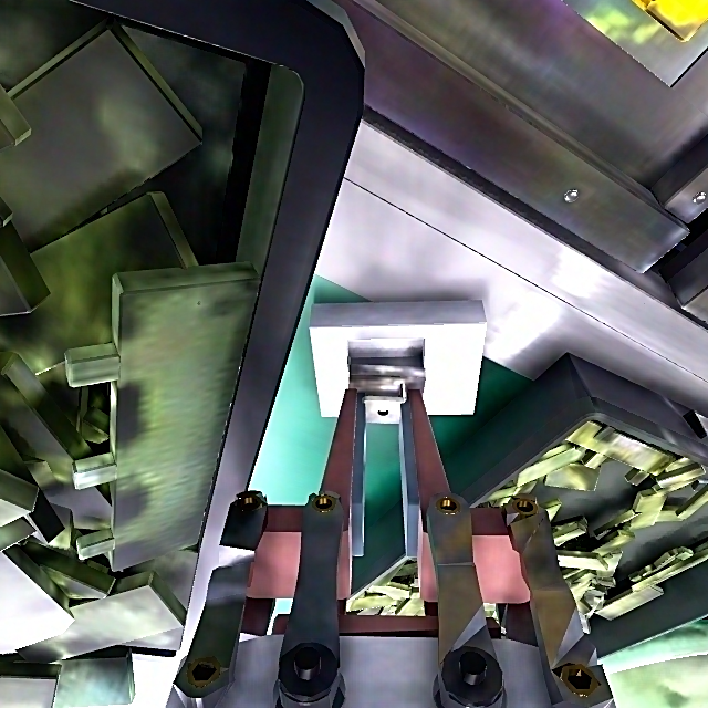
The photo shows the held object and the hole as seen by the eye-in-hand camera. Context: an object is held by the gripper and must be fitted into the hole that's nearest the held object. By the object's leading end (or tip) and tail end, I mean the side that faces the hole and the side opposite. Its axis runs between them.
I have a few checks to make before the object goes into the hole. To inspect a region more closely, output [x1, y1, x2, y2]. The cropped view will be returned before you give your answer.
[290, 290, 460, 460]
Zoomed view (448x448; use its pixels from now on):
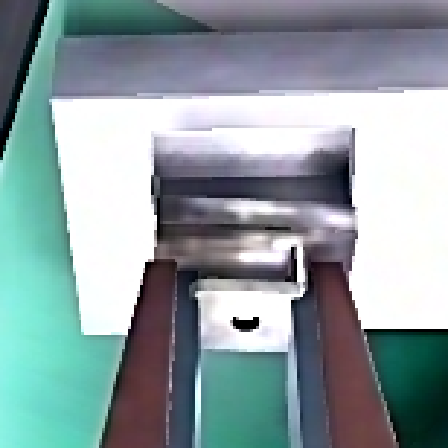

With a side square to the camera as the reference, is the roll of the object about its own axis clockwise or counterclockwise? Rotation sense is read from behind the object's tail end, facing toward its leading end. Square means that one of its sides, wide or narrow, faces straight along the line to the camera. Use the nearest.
Clockwise

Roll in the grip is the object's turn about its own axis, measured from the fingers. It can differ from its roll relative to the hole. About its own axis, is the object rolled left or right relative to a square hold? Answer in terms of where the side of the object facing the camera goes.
Right

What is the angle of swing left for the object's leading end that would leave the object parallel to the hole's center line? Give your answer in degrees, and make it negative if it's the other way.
0.5

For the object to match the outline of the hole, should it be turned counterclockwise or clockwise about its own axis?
Counterclockwise

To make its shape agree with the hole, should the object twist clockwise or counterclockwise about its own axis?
Counterclockwise

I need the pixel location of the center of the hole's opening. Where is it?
[252, 173]

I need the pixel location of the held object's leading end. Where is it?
[252, 238]

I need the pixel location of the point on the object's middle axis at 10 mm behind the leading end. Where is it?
[253, 294]

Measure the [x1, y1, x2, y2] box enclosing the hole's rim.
[146, 126, 356, 218]

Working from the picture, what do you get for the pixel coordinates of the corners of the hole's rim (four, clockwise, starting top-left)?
[146, 130], [356, 126], [352, 214], [153, 218]

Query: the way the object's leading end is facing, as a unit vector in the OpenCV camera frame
[0.03, -0.71, 0.70]

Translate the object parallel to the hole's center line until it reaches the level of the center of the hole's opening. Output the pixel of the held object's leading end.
[251, 184]
